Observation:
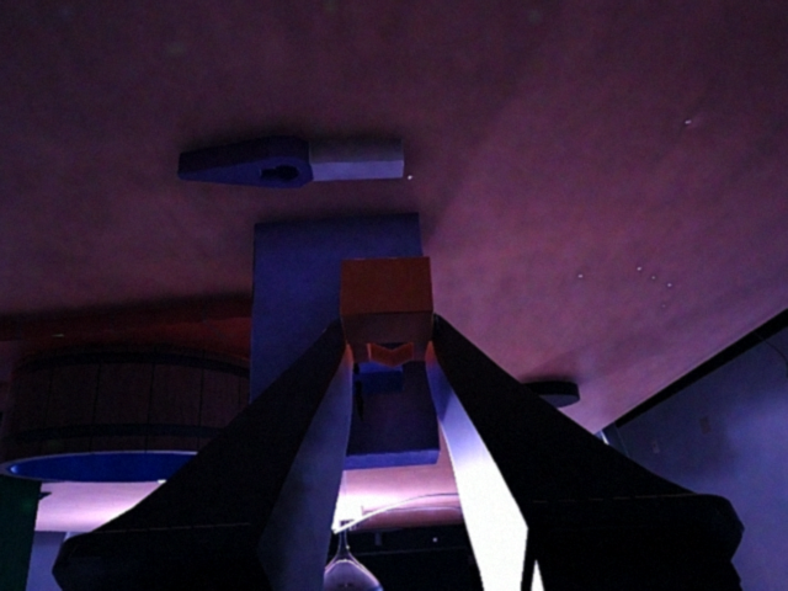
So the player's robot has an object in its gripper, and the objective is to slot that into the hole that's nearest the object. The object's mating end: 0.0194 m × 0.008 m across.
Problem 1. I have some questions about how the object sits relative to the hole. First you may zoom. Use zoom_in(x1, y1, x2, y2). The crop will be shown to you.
zoom_in(240, 240, 500, 500)
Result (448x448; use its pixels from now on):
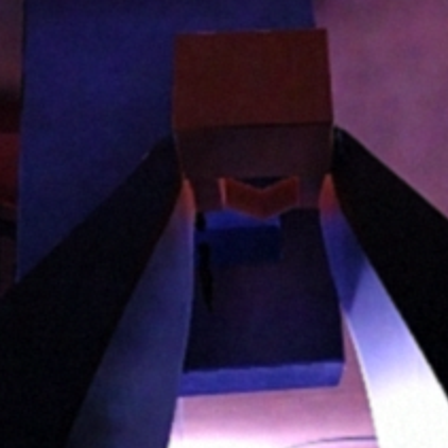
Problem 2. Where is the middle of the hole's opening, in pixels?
x=211, y=232
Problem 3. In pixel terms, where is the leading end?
x=262, y=210
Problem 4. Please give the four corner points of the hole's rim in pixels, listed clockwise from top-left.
x=142, y=204, x=277, y=194, x=281, y=261, x=143, y=270
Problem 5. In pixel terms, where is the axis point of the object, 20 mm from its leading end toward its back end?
x=257, y=151
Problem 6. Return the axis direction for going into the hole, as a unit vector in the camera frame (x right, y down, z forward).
[0.03, 0.38, 0.93]
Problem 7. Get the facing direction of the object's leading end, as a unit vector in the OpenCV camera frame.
[0.03, 0.51, 0.86]
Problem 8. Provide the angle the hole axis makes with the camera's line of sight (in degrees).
15
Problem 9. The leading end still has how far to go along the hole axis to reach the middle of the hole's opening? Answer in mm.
10.3 mm
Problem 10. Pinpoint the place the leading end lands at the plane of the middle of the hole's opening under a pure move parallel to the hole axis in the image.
x=264, y=227
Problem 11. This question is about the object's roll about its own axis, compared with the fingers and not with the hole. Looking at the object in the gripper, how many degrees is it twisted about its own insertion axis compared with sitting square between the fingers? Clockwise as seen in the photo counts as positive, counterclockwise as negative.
2°
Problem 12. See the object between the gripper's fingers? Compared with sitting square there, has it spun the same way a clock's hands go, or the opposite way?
It has spun the same way as a clock's hands, by 2°.
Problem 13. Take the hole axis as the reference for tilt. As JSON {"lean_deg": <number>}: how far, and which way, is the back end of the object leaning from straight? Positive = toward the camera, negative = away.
{"lean_deg": -8}
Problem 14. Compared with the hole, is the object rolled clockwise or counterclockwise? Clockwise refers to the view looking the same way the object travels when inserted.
Clockwise
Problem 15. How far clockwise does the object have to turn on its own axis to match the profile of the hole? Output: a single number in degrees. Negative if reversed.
-2
